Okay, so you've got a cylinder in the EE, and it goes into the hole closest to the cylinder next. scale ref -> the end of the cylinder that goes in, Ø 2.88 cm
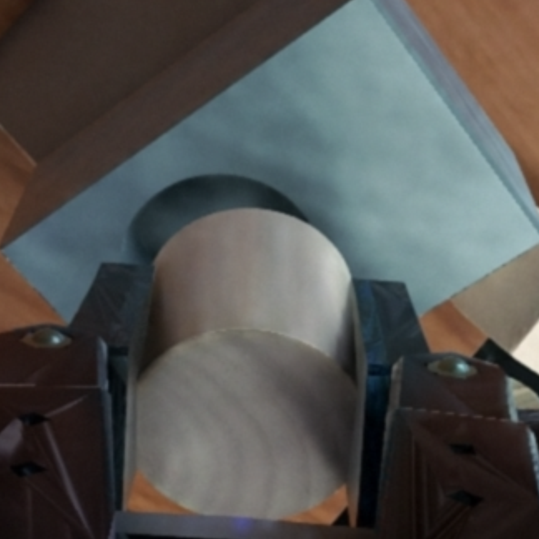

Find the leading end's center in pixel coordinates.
[249, 298]
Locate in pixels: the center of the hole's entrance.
[220, 264]
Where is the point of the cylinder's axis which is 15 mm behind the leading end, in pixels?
[246, 360]
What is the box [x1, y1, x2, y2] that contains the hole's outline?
[121, 174, 320, 349]
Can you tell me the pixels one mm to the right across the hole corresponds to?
6.7
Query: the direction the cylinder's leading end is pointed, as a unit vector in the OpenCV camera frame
[0.04, -0.49, 0.87]
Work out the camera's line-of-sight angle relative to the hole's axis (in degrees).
27 deg
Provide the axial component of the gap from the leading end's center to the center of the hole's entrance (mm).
13.5 mm
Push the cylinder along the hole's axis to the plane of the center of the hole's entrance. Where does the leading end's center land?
[252, 254]
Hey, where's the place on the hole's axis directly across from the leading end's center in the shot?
[215, 309]
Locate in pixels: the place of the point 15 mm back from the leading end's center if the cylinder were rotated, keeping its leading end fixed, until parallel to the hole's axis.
[246, 355]
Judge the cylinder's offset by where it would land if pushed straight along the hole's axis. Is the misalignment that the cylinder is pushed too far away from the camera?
No
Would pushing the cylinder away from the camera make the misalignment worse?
No
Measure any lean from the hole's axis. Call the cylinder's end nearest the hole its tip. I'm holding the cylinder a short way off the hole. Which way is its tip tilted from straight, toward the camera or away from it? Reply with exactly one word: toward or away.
toward
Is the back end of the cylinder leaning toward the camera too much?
No
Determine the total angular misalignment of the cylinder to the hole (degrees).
3 deg
